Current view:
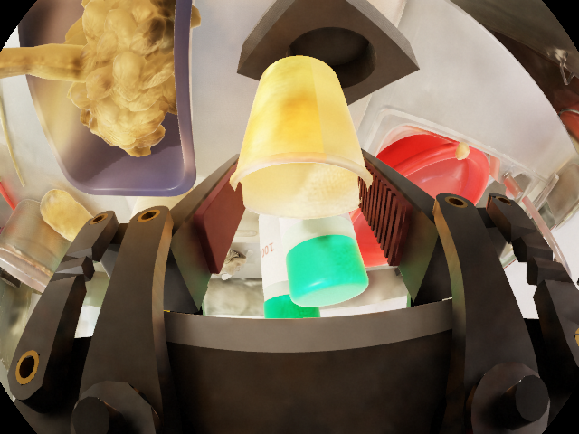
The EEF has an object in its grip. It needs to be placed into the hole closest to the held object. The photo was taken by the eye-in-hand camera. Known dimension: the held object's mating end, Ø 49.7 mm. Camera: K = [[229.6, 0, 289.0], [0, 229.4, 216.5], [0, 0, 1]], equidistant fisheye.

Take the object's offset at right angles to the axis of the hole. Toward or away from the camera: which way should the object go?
Toward the camera
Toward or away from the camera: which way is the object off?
Away from the camera
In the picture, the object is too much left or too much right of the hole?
Too much left
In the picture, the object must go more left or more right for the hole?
More right
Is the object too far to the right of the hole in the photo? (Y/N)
N
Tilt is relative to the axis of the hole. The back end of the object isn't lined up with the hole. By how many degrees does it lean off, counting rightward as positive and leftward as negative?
+2°
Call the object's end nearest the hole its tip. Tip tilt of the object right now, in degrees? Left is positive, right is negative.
+2°
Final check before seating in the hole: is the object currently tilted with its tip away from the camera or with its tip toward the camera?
It is tilted with its tip 10° away from the camera.
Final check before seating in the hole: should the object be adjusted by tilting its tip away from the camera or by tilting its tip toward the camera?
It should be adjusted by tilting its tip 10° toward the camera.
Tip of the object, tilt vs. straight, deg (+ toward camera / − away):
-10°
